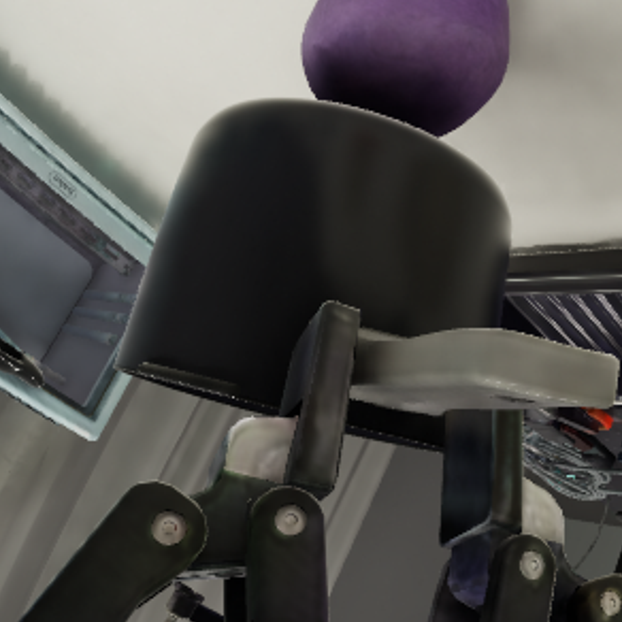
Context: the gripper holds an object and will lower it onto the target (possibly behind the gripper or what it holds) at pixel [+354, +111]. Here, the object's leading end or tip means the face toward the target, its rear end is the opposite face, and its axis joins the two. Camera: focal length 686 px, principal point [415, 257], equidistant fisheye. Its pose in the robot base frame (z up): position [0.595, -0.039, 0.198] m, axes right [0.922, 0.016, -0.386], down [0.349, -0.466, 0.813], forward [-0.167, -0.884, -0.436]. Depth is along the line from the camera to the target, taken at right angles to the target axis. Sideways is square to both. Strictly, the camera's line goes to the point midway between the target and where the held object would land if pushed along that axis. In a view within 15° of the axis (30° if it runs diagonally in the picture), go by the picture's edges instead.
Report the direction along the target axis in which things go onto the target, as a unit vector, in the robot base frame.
[0.00, 0.00, -1.00]

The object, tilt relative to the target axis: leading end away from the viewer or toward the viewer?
Toward

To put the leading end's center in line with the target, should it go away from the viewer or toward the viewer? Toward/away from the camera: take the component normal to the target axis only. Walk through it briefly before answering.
Leading end at [356, 164], target at [354, 111]
Gap along the axis ≈ 14.1 mm
Pushed straight on, it lands at [374, 133]
Its miss has a component of 9.4 px away from the viewer
Scale that way ≈ 1.66 px/mm
Offset = 9.4 / 1.66 = 5.7 mm
So: Toward

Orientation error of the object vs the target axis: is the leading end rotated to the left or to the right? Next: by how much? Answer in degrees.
Left, 13 degrees

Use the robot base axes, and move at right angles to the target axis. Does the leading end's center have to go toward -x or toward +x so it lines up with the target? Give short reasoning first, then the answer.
Move to the right ≈ -9.6 mm, along [0.93, -0.36, 0.00]
Move away from the viewer ≈ -5.7 mm, along [-0.36, -0.93, 0.00]
x: -9.6 × 0.93 + -5.7 × -0.36 = -6.9 mm
So: -x
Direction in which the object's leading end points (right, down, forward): [0.24, -0.94, 0.23]
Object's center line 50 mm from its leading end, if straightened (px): [285, 292]
